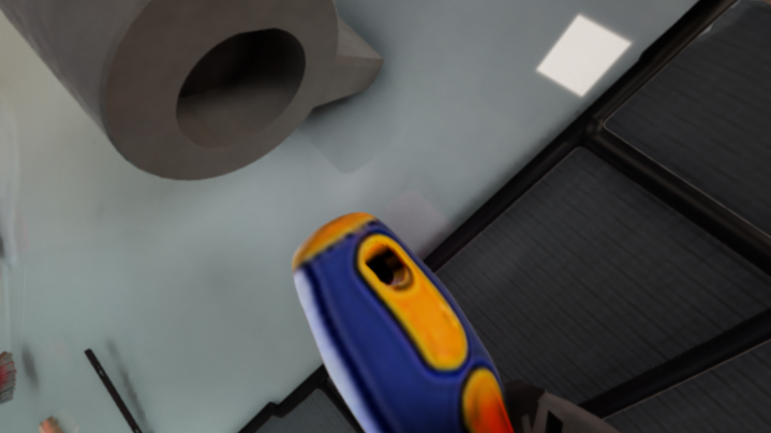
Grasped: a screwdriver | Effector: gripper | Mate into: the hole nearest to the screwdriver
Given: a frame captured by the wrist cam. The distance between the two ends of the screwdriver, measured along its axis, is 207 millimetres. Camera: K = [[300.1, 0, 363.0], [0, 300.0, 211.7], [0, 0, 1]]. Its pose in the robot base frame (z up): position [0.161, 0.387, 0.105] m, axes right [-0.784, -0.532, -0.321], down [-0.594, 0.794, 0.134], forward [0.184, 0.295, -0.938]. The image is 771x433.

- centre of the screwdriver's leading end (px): [324, 224]
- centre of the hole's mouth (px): [248, 94]
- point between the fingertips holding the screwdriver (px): [458, 403]
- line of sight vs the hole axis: 54 degrees
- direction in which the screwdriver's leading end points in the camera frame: [-0.53, -0.84, 0.09]
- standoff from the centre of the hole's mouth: 29.4 mm
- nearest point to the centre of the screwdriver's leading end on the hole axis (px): [342, 192]
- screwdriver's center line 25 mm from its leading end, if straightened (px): [397, 303]
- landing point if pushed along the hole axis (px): [246, 140]
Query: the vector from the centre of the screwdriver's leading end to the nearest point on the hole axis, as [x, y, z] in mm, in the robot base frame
[-2.0, -11.9, 8.6]
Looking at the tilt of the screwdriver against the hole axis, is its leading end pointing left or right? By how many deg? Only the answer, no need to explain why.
11 degrees right
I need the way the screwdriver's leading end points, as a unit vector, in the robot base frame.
[0.93, -0.35, -0.03]
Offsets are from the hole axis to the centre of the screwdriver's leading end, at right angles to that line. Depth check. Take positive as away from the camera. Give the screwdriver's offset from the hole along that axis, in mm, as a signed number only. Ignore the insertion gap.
+12.7
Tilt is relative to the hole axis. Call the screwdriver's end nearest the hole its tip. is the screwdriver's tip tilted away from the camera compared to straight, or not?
no
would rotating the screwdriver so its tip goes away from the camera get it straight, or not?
yes
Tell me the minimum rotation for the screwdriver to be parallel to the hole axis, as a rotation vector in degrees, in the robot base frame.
[0, -2, 11]
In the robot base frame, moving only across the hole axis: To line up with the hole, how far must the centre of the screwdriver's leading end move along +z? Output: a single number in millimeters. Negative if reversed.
+8.6
